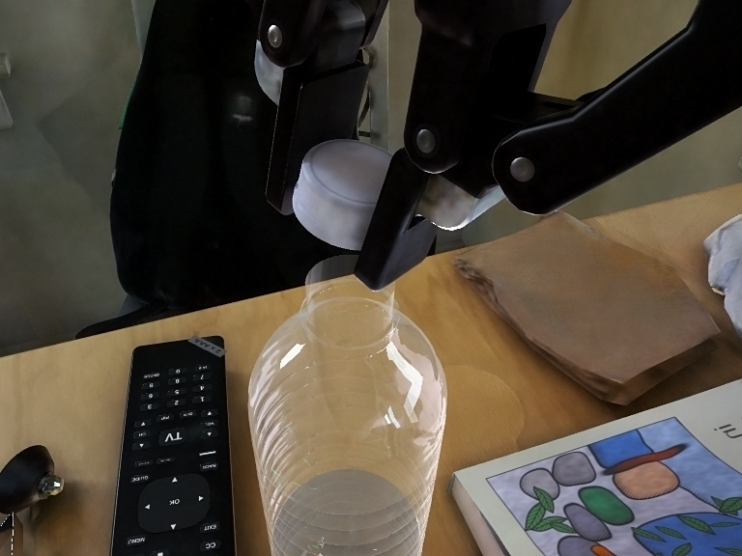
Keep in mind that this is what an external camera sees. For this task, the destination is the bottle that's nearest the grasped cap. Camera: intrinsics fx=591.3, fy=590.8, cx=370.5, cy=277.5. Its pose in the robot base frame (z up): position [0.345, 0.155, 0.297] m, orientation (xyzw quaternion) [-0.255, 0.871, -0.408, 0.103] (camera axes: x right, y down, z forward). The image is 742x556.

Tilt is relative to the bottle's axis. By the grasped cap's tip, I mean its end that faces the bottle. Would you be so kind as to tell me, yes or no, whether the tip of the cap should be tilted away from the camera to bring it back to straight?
No
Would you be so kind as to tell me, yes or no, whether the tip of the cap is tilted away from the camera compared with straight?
Yes
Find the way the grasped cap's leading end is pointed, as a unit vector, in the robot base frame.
[0.23, 0.03, -0.97]
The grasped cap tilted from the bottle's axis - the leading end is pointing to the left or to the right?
left
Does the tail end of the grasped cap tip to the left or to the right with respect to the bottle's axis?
right
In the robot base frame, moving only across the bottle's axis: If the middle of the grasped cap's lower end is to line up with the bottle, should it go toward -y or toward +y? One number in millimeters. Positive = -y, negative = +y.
-2.8
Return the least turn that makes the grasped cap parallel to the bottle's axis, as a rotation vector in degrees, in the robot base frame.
[-2, 13, 0]
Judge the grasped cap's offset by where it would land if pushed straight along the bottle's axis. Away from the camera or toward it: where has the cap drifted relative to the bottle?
Away from it
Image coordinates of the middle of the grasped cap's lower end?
(349, 210)
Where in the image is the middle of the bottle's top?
(350, 309)
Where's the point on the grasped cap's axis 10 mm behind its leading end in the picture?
(358, 178)
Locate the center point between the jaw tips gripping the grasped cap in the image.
(343, 234)
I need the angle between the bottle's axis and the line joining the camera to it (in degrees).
47°
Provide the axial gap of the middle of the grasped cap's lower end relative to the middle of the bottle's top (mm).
30.0 mm
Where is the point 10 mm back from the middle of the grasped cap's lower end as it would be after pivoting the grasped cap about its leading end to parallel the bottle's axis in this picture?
(349, 174)
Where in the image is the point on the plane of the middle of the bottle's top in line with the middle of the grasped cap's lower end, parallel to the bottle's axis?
(349, 300)
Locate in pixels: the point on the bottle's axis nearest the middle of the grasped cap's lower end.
(350, 218)
